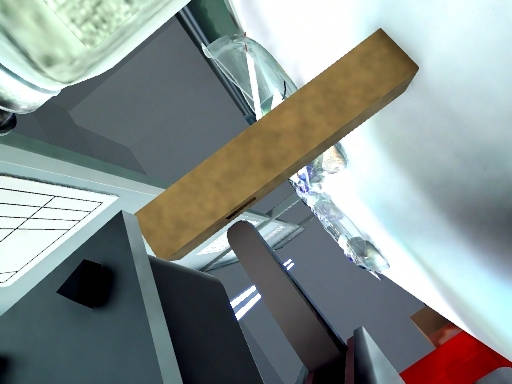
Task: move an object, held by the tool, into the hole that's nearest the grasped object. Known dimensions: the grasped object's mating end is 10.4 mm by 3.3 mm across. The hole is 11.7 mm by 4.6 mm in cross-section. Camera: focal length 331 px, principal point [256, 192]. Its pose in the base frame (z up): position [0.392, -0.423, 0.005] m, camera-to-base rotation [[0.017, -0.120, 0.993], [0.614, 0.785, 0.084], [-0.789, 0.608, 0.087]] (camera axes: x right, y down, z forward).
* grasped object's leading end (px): [234, 224]
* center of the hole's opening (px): [241, 208]
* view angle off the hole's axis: 78°
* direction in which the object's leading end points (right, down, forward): [-0.58, -0.78, 0.23]
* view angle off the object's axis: 79°
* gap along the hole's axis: 2.5 mm
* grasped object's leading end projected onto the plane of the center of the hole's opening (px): [230, 218]
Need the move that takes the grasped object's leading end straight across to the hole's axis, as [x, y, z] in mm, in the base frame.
[-1.7, -0.5, -5.3]
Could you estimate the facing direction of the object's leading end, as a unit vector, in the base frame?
[0.31, -0.95, 0.00]
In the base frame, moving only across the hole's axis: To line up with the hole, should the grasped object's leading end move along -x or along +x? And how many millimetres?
1.7 mm -x
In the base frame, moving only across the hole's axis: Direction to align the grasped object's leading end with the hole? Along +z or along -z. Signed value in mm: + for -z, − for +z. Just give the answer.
5.3
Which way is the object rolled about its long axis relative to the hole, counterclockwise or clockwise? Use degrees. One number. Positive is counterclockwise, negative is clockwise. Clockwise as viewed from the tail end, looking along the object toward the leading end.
20
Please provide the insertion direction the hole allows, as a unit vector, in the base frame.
[0.30, -0.95, 0.00]
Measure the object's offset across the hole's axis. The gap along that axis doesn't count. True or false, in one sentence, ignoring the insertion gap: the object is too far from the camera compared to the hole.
True, it is too far from the camera.
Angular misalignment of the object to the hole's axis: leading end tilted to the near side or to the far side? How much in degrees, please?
1° to the far side
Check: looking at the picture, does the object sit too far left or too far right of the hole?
Too far left
